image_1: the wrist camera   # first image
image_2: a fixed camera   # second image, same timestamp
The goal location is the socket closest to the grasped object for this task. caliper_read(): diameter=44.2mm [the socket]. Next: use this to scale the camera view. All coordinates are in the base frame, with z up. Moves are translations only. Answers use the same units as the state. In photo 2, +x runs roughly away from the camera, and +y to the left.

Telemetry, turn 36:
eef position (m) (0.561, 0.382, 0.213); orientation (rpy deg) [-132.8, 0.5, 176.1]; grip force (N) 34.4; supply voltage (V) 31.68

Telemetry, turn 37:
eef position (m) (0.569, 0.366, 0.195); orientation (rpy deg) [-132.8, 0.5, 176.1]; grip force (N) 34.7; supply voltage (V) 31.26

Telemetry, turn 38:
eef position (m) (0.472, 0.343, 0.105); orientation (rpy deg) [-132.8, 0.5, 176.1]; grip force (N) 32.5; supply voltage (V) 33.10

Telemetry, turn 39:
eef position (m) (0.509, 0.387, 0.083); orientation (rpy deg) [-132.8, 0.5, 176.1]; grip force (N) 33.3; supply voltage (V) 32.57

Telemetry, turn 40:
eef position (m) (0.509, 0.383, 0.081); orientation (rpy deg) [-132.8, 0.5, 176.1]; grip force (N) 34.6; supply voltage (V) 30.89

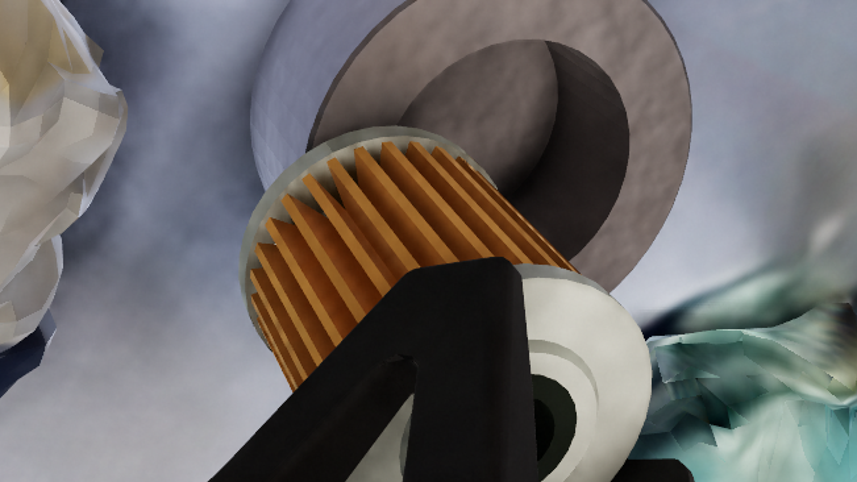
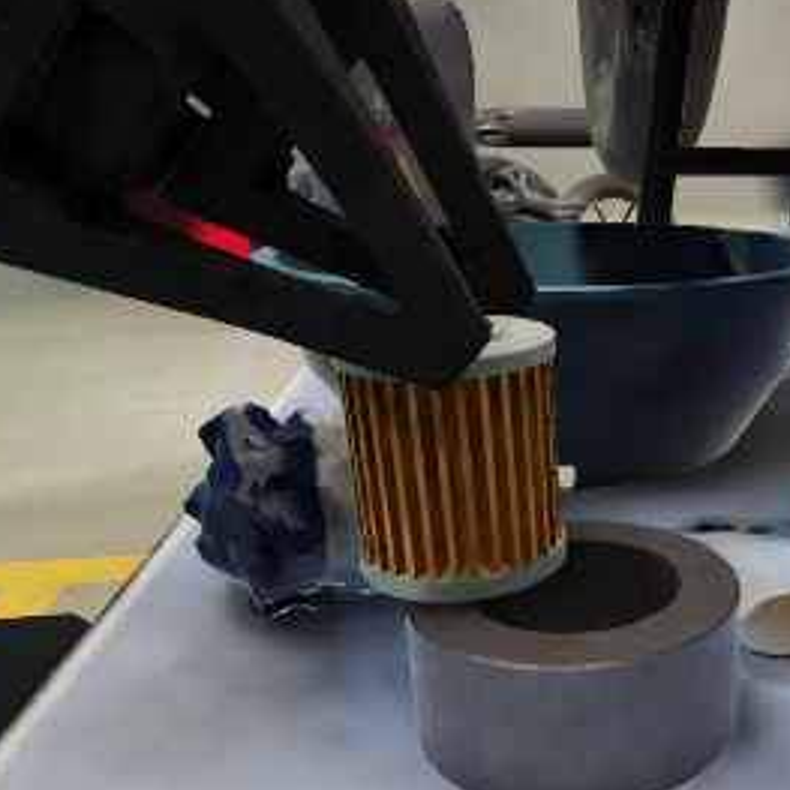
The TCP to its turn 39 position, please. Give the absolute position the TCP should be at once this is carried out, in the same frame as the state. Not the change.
(0.509, 0.387, 0.083)

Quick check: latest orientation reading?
[-132.8, 0.5, 176.1]
